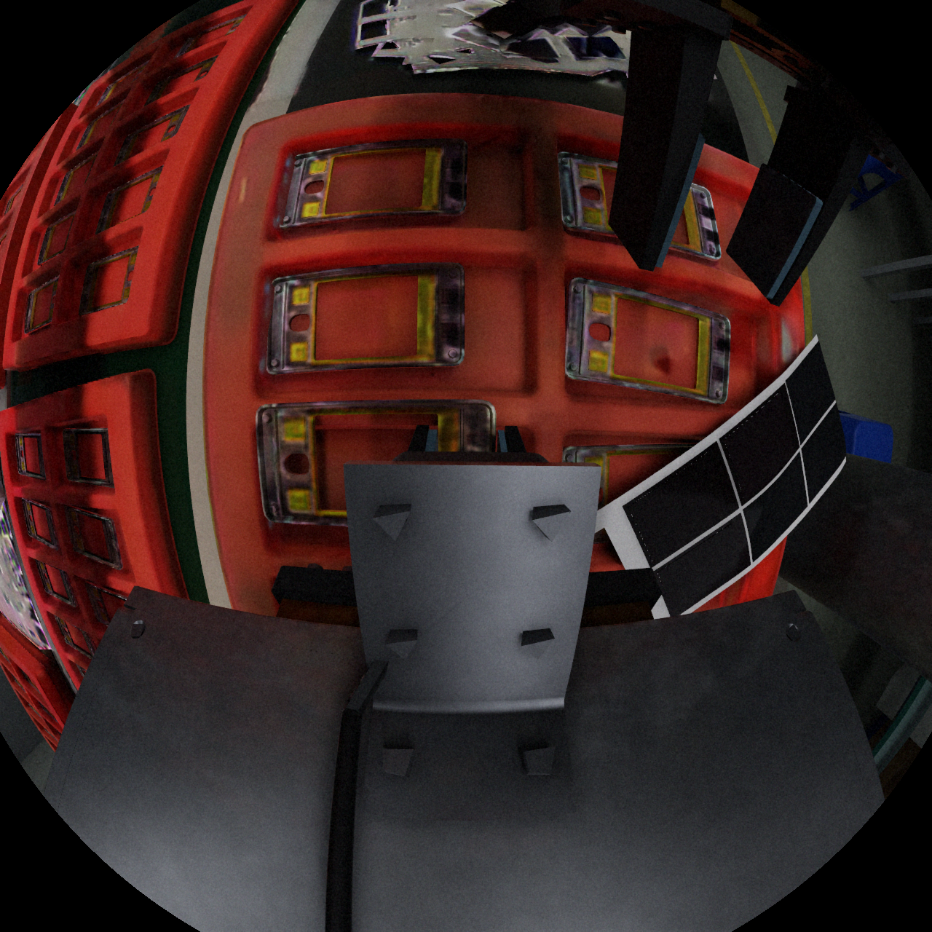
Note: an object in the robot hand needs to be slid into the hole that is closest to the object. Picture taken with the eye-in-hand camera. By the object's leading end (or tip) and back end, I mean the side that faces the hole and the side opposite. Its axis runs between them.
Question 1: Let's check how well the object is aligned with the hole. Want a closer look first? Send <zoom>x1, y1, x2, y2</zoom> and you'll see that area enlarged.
<zoom>120, 140, 690, 710</zoom>
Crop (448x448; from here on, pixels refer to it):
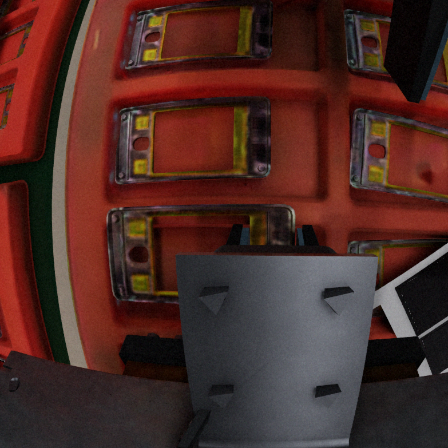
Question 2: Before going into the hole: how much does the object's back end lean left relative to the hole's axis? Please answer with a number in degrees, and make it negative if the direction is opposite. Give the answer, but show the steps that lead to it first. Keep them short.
Leading end at [196, 254]
10 mm back along its center line: [190, 258]
If it were straight, that would be at [190, 258]
The difference has a component of 0.2 px left
At about 2.08 px/mm, that's 0.2 / 2.08 = 0.1 mm
Its back end leans asin(0.1 / 10) = 1° that way, so its leading end points right
Answer: 1
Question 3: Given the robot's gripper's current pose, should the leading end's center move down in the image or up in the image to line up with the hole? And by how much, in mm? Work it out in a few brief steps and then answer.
Leading end at [196, 254], hole at [208, 281]
Gap along the axis ≈ 14.8 mm
Pushed straight in, it lands at [202, 249]
Its miss has a component of 32.0 px up in the image
Scale that way ≈ 1.8 px/mm
Offset = 32.0 / 1.8 = 17.8 mm
Answer: 17.8 mm down
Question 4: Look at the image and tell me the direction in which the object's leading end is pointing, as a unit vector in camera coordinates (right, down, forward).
[0.00, -0.18, 0.98]
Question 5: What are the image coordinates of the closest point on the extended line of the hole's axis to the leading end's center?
[202, 289]
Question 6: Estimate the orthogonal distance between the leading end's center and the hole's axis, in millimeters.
18.0
